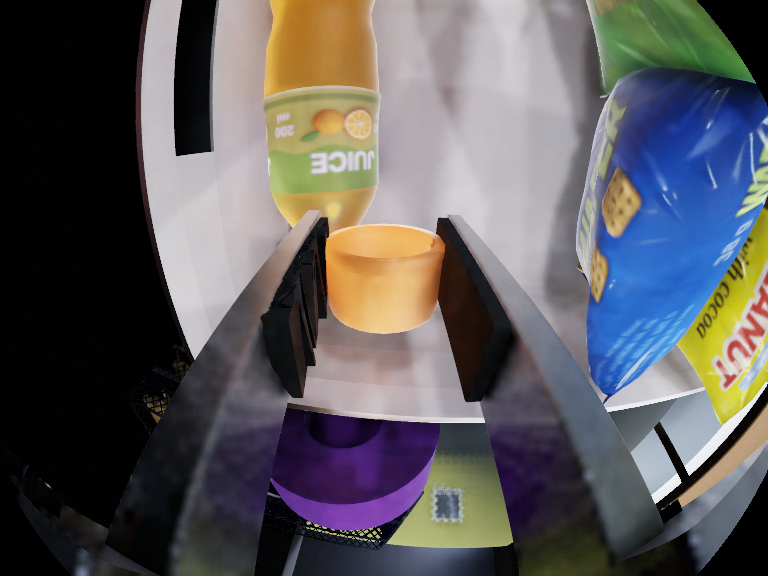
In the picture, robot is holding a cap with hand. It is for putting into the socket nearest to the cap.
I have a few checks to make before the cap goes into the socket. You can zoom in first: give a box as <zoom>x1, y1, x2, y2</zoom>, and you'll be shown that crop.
<zoom>230, 170, 590, 530</zoom>
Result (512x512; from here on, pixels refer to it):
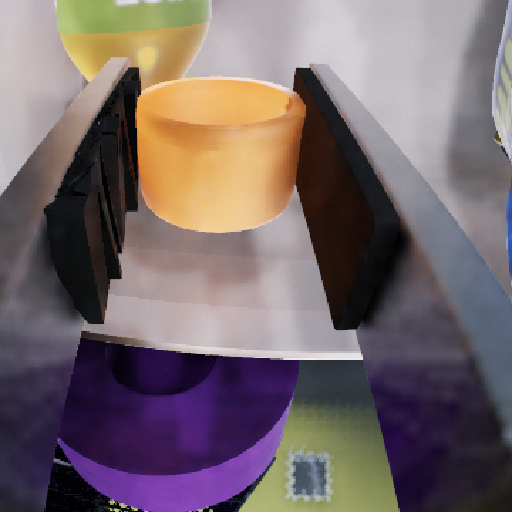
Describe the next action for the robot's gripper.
Move the cap 15.2 mm left and 5.2 mm away from the camera. Then guide it straight in.
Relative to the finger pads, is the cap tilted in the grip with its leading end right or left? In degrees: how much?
Right, 2 deg
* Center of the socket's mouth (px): (161, 349)
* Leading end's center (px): (217, 191)
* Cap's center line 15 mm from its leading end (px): (218, 119)
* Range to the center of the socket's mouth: 12.2 cm
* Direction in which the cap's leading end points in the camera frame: [-0.01, 0.89, 0.46]
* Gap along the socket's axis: 54.0 mm
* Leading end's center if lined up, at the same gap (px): (142, 182)
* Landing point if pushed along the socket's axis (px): (216, 360)
